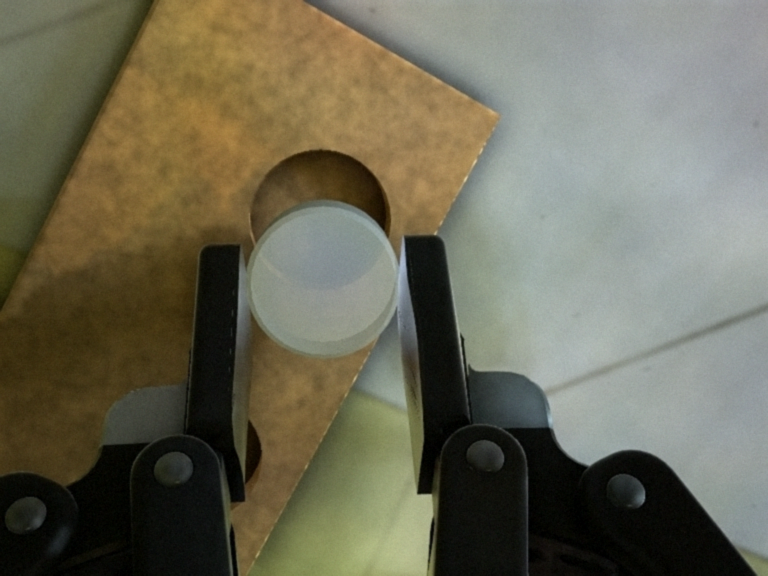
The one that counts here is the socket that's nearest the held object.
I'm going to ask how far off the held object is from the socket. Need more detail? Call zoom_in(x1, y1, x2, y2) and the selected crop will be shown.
zoom_in(110, 50, 470, 410)
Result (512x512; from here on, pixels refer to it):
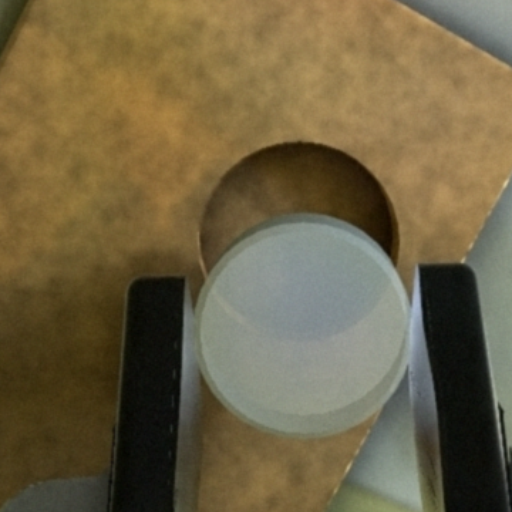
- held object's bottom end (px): (304, 315)
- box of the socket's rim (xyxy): [198, 142, 398, 341]
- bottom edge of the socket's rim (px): (301, 342)
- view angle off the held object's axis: 10.0 degrees
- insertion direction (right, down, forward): [-0.12, -0.20, 0.97]
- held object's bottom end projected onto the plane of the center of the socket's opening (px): (300, 302)
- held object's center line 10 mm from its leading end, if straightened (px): (308, 330)
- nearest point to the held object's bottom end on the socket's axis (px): (303, 252)
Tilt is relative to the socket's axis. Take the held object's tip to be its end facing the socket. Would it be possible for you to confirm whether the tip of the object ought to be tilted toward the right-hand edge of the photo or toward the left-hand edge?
It ought to be tilted toward the left-hand edge.
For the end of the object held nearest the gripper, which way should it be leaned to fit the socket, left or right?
right
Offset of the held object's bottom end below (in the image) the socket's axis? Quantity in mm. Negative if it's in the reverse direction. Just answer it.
8.3
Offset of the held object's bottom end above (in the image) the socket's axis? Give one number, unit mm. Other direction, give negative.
-8.3
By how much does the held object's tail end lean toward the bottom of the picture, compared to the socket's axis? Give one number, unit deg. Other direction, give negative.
-0.6
